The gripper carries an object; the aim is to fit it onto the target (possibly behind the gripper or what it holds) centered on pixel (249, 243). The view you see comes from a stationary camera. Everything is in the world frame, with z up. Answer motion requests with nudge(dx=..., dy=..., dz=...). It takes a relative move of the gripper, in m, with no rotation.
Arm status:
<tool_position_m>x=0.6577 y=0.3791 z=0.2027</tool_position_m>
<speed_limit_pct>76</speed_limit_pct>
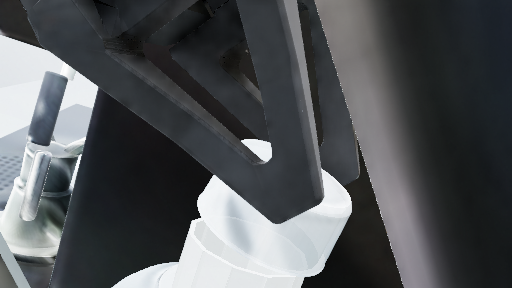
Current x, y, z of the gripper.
x=0.6577 y=0.3791 z=0.2027
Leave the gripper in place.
nudge(dx=0.0000, dy=0.0000, dz=0.0000)
